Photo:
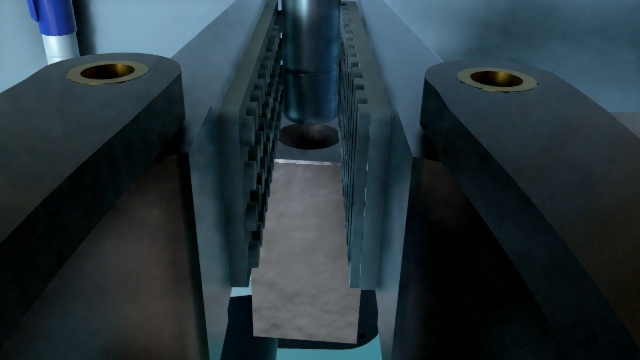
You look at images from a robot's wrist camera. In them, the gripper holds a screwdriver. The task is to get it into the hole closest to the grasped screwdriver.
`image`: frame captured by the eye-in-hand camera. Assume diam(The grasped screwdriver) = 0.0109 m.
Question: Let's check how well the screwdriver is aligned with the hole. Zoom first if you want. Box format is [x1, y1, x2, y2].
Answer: [170, 0, 420, 250]
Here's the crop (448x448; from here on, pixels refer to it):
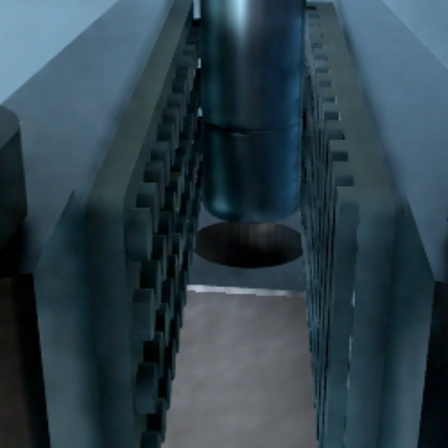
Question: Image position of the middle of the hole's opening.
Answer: [248, 242]
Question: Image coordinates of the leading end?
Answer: [250, 205]
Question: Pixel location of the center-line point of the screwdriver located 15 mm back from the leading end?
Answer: [252, 73]
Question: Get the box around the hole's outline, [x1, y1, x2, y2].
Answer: [190, 219, 307, 268]
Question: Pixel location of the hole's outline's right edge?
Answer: [307, 244]
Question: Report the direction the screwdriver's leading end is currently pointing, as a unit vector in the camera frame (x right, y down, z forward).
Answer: [-0.02, 0.87, 0.49]
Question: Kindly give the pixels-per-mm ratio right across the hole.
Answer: 8.5
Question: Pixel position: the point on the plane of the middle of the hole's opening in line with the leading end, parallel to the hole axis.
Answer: [249, 254]
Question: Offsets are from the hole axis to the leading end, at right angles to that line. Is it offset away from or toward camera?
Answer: Toward
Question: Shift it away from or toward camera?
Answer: Away
